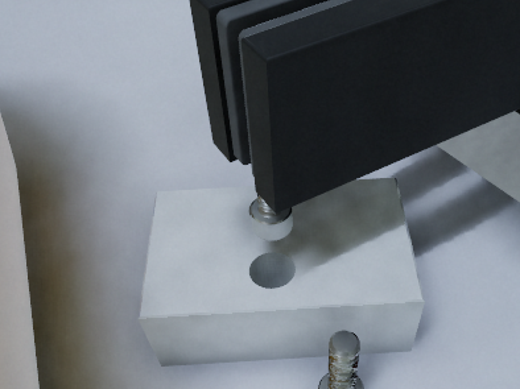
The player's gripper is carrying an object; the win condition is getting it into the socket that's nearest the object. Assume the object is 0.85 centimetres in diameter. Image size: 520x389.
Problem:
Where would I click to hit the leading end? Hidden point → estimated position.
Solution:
(272, 226)

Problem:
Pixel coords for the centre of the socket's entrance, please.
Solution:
(272, 270)

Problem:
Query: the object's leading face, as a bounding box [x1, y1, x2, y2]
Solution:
[252, 212, 292, 242]

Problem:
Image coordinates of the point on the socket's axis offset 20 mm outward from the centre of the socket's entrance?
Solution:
(264, 203)

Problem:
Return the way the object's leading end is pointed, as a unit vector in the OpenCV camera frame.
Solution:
[0.03, 0.55, 0.83]

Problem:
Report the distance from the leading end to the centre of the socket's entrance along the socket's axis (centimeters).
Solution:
0.9 cm

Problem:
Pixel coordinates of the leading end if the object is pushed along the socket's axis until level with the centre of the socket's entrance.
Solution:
(275, 253)

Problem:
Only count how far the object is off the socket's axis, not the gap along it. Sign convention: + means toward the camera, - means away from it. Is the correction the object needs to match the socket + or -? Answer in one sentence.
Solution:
The correction is +.

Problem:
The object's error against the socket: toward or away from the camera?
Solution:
Away
